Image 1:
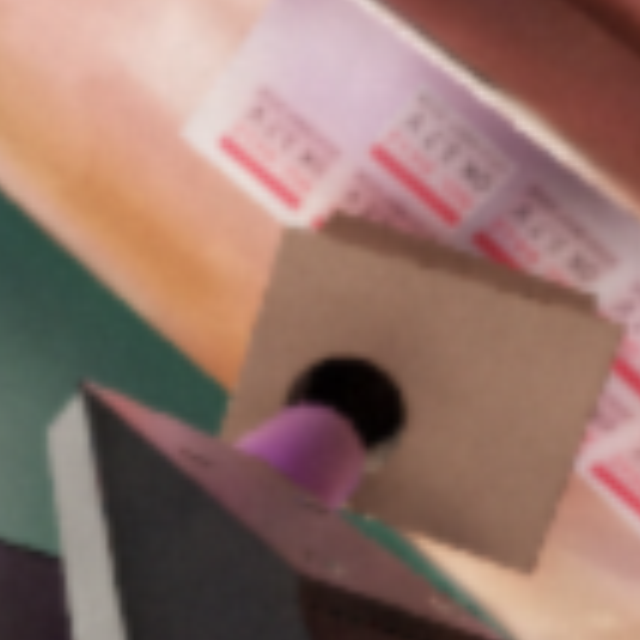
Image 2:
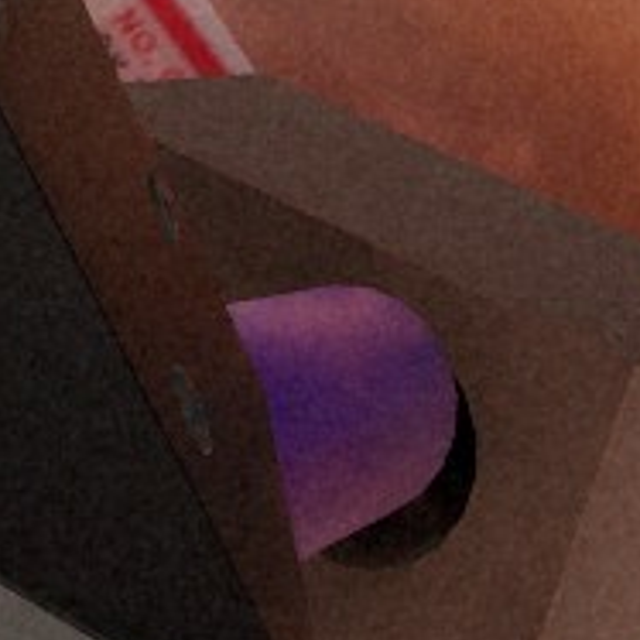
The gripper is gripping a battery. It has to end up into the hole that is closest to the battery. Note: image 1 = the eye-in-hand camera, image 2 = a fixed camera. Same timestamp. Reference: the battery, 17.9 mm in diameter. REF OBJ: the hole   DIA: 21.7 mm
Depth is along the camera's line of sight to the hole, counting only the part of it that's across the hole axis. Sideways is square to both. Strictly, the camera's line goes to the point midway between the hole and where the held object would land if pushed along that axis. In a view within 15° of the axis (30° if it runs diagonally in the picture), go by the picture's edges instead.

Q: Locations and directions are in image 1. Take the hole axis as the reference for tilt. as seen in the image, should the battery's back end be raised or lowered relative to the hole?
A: it should be raised.
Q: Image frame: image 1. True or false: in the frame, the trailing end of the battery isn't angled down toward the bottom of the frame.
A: False
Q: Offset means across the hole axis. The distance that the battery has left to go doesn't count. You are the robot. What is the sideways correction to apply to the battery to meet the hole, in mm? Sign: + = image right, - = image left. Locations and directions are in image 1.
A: +4 mm
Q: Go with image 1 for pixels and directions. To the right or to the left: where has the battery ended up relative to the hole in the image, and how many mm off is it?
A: To the left, 4 mm
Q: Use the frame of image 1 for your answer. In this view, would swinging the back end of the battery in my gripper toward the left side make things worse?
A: Yes
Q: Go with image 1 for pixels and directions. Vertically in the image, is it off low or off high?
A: Low
